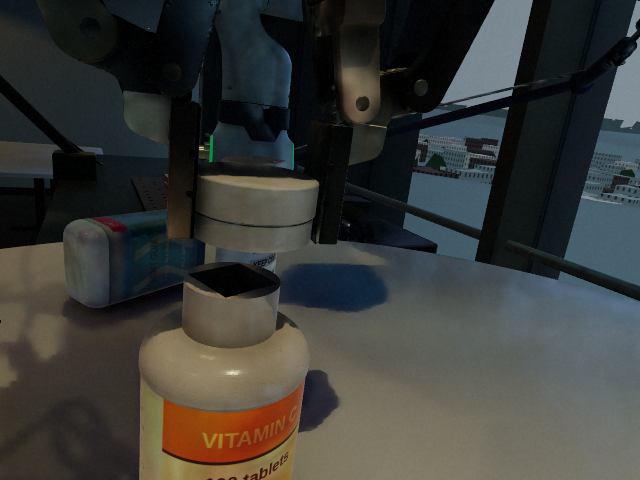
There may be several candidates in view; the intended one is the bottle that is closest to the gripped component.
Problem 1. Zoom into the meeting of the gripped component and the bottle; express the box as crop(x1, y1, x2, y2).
crop(120, 170, 360, 410)
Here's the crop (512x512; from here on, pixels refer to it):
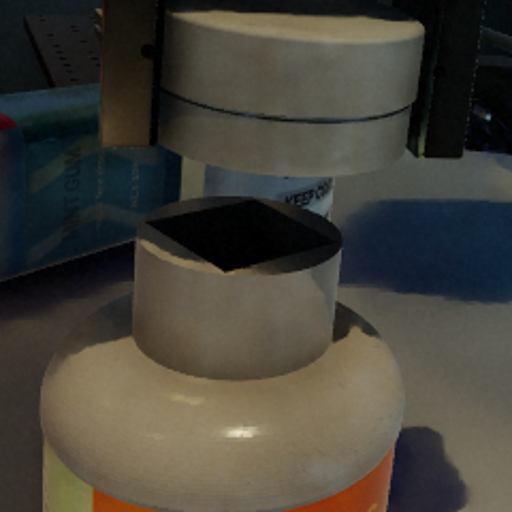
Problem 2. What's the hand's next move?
Move the gripped component 4.5 mm to the left. Then push it straight on.
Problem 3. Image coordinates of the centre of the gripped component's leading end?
x=279, y=132
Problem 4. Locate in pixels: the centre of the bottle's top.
x=241, y=232
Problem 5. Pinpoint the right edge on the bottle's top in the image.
x=343, y=238
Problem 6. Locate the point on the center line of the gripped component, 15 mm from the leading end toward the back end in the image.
x=288, y=34
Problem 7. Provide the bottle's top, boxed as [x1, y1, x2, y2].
[135, 196, 342, 276]
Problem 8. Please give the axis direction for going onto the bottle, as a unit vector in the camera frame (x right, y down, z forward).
[-0.13, 0.95, 0.29]
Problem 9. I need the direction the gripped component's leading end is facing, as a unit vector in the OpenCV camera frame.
[-0.13, 0.94, 0.30]
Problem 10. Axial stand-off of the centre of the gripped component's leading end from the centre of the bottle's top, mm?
16.2 mm
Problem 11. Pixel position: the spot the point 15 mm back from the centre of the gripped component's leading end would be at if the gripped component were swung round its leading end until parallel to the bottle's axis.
x=288, y=33
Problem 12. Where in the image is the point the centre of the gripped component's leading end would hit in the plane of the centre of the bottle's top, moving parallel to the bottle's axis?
x=271, y=231
